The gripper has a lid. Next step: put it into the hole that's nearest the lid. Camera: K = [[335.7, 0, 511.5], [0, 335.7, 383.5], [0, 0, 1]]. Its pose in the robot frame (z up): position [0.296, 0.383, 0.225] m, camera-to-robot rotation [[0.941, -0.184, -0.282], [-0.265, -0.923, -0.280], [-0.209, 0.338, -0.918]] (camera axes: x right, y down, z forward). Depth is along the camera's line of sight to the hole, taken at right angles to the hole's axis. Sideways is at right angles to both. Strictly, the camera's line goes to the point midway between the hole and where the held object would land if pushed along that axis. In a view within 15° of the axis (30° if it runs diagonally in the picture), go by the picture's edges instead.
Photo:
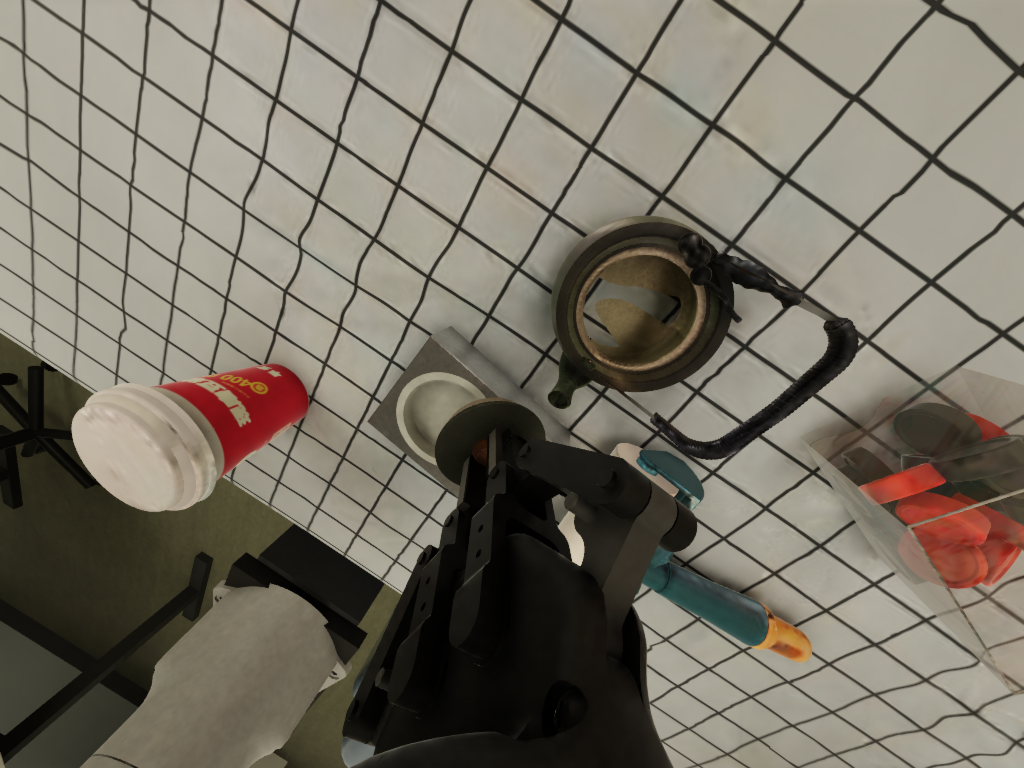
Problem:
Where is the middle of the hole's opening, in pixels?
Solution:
[445, 422]

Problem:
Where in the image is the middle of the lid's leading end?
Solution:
[488, 435]

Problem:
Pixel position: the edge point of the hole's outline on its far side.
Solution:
[424, 452]

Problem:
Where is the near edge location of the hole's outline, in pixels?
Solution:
[468, 389]

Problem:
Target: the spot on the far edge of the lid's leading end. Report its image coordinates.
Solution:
[466, 467]

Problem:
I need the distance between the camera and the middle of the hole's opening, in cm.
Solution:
23.4 cm

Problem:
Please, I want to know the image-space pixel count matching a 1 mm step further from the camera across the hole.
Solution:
1.2

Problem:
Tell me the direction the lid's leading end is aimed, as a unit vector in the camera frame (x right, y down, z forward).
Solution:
[-0.22, -0.50, 0.84]

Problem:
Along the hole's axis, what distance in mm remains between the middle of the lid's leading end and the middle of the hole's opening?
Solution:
28 mm

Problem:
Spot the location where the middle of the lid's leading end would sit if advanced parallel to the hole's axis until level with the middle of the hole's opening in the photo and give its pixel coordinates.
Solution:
[500, 414]

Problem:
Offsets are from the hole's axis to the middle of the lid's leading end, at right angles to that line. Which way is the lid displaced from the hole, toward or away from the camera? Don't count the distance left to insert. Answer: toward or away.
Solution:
toward

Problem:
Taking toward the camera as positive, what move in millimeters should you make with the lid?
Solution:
-30 mm

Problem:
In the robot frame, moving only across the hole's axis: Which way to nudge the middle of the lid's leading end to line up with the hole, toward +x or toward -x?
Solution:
-x

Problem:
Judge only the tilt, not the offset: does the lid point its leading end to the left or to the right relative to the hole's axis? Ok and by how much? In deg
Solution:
26° left

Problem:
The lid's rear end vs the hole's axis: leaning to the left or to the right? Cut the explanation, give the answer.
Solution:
right

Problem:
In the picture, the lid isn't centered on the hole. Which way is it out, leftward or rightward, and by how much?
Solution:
Rightward, 26 mm

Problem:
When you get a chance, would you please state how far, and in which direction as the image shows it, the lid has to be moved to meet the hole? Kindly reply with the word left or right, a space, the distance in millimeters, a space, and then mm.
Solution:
left 26 mm

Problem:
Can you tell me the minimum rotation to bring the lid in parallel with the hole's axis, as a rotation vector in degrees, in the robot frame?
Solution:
[-17, -21, 0]

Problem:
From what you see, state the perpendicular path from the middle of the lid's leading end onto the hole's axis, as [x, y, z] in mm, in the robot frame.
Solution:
[-40.0, 0.8, 0.0]
